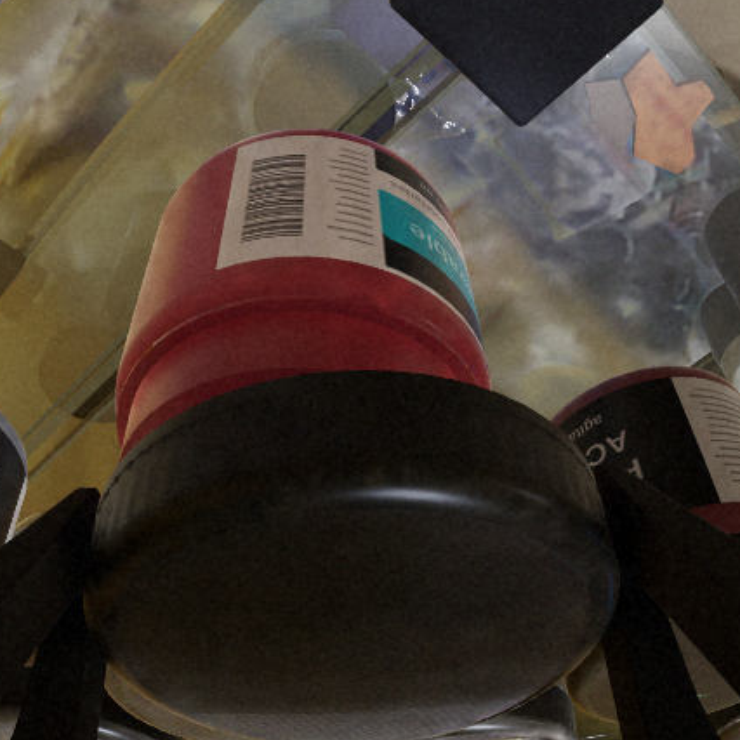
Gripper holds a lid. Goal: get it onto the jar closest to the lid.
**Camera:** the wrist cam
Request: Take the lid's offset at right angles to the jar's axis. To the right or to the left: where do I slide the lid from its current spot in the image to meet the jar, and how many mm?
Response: To the left, 7 mm

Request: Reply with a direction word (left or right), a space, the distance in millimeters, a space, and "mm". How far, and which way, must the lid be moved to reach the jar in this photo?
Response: left 7 mm

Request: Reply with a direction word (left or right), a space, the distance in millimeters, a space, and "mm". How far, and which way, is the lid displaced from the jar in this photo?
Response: right 7 mm

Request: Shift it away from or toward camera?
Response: Away

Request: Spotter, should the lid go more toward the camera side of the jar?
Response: No
